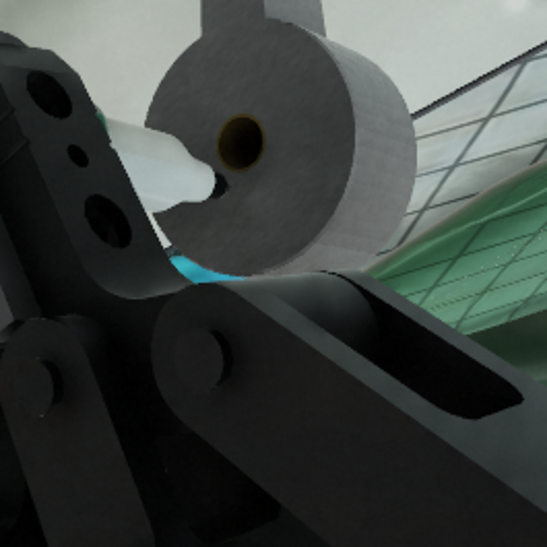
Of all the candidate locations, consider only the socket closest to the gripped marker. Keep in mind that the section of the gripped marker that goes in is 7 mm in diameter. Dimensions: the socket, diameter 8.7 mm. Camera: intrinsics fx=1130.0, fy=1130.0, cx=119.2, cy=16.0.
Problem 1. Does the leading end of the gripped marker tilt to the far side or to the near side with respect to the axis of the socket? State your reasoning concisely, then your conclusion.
If it were straight, the gripped marker would be seen about 35° from end-on
It's seen about 40° from end-on
Its rear end leans 40 - 35 = 5° to the far side, so its leading end points to the near side
Final answer: Near side
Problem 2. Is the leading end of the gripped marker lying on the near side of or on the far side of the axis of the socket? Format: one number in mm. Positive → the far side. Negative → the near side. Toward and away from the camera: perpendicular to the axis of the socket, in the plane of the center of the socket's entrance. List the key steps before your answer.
Leading end at (227, 188), socket at (240, 142)
Gap along the axis ≈ 3.4 mm
Pushed straight in, it lands at (239, 191)
Its miss has a component of 10.0 px to the near side
Scale that way ≈ 5.05 px/mm
Offset = 10.0 / 5.05 = 2.0 mm
Final answer: -2.0
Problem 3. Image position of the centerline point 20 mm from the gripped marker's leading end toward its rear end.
(143, 168)
